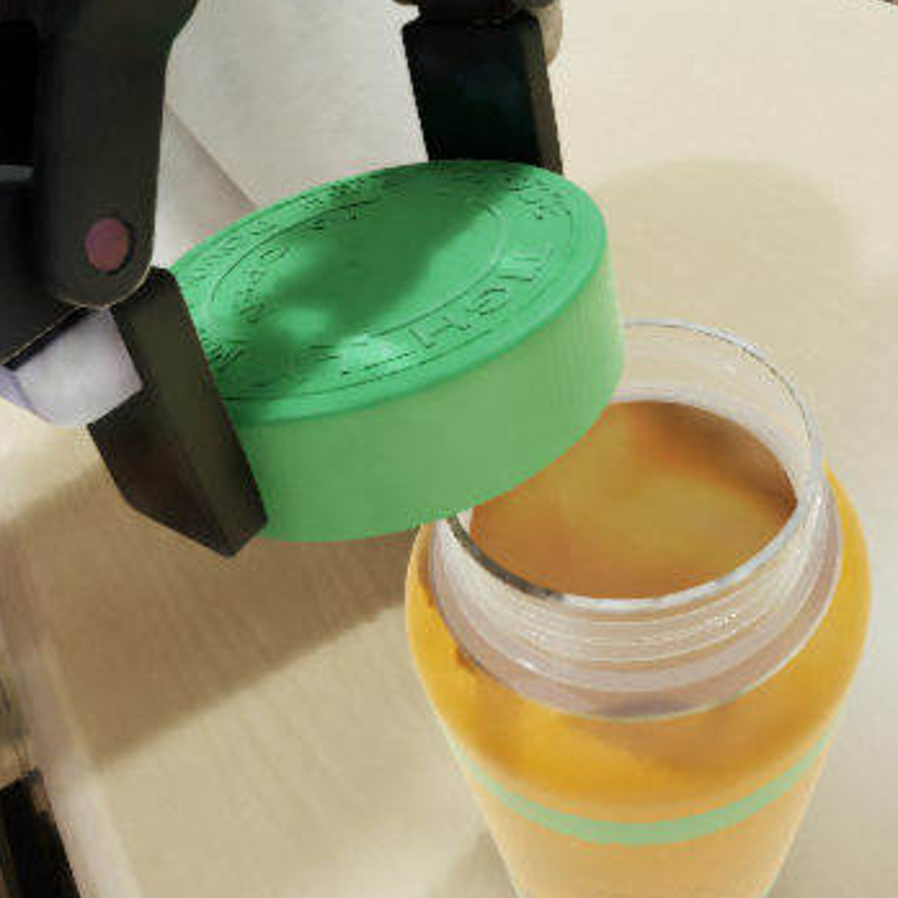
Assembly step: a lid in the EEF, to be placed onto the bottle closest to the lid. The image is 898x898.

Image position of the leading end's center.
(384, 370)
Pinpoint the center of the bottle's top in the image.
(628, 443)
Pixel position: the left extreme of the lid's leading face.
(163, 423)
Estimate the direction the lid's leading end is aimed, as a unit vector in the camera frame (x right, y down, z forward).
[0.29, 0.78, 0.55]
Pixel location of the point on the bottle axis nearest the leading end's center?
(616, 340)
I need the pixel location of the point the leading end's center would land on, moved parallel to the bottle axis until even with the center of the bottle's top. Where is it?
(417, 465)
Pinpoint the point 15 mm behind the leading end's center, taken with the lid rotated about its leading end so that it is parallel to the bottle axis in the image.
(355, 290)
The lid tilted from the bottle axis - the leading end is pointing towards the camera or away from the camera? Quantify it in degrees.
towards, 8°
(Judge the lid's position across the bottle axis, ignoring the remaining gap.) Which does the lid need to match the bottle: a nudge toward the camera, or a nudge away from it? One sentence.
It needs a nudge toward the camera.
